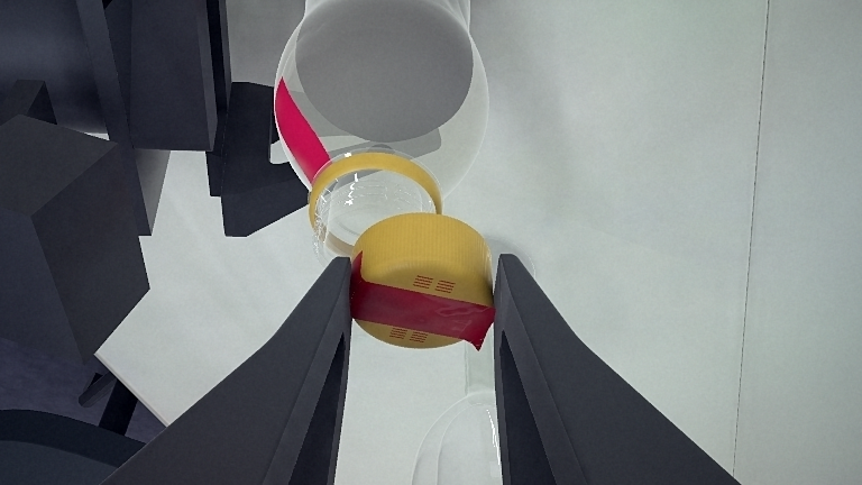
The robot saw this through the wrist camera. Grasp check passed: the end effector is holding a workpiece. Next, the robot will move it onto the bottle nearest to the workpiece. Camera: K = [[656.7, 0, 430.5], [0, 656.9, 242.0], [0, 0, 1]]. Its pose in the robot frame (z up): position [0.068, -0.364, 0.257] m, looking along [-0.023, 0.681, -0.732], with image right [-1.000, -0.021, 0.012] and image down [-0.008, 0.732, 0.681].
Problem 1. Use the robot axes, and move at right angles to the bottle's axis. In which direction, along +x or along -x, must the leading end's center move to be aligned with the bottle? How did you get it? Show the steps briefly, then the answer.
Move right ≈ -10.4 mm, along [-1.00, 0.04, 0.00]
Move farther from the camera ≈ 2.1 mm, along [0.04, 1.00, 0.00]
x: -10.4 × -1.0 + 2.1 × 0.04 = 10.5 mm
So: +x

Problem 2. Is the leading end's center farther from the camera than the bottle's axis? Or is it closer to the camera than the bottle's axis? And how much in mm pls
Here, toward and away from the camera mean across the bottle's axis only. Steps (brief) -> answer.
Leading end at [421, 262], bottle at [373, 252]
Gap along the axis ≈ 4.7 mm
Pushed straight on, it lands at [421, 247]
Its miss has a component of 7.0 px closer to the camera
Scale that way ≈ 3.31 px/mm
Offset = 7.0 / 3.31 = 2.1 mm
So: closer, 2.1 mm

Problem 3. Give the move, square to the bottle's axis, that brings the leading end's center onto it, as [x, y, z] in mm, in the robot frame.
[10.5, 1.7, 0.0]

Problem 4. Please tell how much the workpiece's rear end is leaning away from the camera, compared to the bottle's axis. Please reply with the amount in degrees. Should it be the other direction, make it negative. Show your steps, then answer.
Leading end at [421, 262]
10 mm back along its center line: [420, 299]
If it were straight, that would be at [421, 297]
The difference has a component of 2.2 px farther from the camera
At about 3.34 px/mm, that's 2.2 / 3.34 = 0.7 mm
Its rear end leans asin(0.7 / 10) = 4° that way, so its leading end points closer to the camera
So: 4

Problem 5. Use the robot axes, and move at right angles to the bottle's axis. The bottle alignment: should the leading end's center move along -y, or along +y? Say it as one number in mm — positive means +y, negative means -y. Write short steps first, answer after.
Move right ≈ -10.4 mm, along [-1.00, 0.04, 0.00]
Move farther from the camera ≈ 2.1 mm, along [0.04, 1.00, 0.00]
y: -10.4 × 0.04 + 2.1 × 1.0 = 1.7 mm
So: 1.7
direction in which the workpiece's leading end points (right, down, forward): [0.00, -0.73, 0.69]
